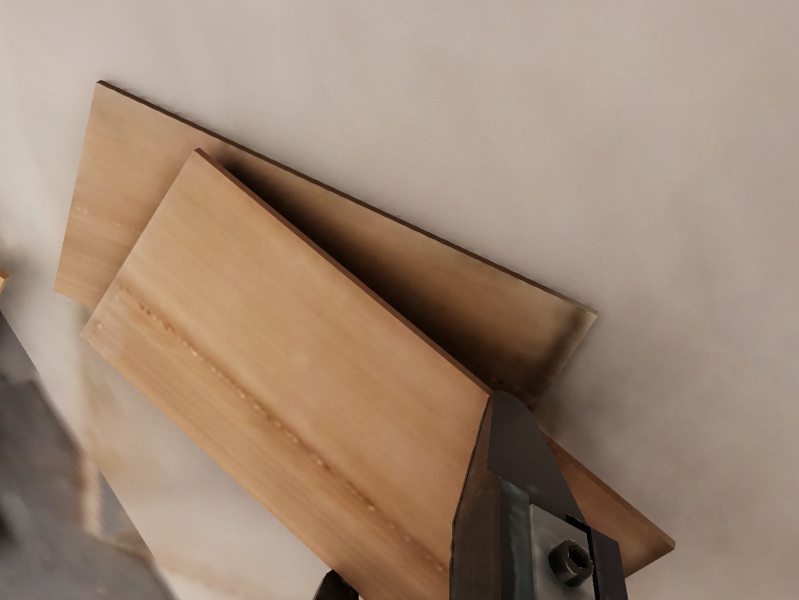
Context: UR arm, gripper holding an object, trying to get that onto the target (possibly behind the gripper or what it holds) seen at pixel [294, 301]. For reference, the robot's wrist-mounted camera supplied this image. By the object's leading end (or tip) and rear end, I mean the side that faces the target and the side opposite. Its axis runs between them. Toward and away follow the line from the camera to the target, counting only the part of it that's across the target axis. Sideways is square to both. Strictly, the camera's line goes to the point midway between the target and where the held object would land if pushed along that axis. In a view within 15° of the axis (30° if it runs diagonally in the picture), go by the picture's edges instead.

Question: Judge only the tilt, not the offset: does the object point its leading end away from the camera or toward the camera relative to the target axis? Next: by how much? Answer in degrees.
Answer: 0°
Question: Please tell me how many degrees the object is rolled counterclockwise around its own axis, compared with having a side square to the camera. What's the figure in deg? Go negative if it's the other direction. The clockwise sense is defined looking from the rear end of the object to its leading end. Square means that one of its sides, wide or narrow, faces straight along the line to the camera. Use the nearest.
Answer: 4
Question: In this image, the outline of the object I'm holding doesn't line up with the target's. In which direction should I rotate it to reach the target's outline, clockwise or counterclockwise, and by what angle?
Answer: Counterclockwise, 9°.
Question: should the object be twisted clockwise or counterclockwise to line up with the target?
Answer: counterclockwise
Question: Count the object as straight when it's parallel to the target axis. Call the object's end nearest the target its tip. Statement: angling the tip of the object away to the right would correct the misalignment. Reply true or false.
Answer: false
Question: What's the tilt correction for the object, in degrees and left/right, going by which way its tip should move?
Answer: 12° left
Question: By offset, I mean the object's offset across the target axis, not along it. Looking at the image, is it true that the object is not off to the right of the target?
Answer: No
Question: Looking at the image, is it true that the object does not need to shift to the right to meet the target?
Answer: Yes
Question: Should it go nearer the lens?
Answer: Yes
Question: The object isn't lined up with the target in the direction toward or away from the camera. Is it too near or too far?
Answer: Too far
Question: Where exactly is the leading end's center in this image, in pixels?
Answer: (331, 419)
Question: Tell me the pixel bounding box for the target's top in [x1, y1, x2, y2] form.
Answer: [54, 85, 584, 475]
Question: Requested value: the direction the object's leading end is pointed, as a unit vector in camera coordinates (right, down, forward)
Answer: [0.45, -0.29, 0.84]
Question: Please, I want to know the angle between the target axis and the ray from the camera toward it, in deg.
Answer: 37
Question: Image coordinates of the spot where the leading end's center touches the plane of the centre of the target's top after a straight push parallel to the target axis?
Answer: (355, 368)
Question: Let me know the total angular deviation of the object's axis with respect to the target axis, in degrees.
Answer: 12
